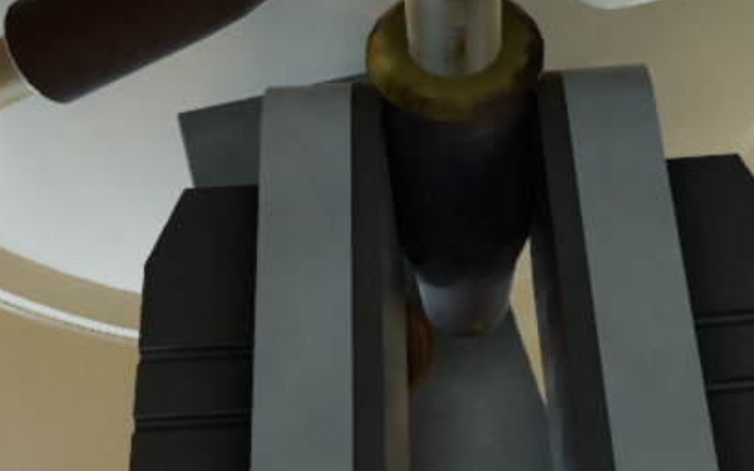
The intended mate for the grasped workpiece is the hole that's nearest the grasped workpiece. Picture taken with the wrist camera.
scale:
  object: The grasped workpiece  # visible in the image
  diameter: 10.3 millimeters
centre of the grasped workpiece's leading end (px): [466, 305]
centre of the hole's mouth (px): [357, 347]
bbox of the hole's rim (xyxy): [288, 288, 426, 409]
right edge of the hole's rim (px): [427, 342]
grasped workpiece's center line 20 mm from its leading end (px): [458, 136]
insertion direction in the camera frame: [-0.02, 0.50, 0.87]
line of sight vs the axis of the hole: 29 degrees
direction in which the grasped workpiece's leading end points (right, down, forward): [0.00, 0.53, 0.85]
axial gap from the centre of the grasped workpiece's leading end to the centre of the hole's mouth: 9 mm
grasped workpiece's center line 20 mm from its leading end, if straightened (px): [465, 144]
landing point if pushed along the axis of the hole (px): [466, 360]
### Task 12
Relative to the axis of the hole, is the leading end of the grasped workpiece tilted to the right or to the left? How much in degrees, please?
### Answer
1 degree right
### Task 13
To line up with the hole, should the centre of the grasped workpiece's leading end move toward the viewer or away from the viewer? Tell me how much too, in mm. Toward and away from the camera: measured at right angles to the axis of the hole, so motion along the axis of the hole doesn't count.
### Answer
2 mm away
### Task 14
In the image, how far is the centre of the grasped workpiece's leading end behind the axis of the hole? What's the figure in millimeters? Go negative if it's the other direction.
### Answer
-2
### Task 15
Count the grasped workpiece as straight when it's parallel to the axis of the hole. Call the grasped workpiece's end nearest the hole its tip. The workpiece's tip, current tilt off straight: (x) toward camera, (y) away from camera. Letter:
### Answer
x
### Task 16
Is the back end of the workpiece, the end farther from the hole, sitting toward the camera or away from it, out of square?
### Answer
Away from it
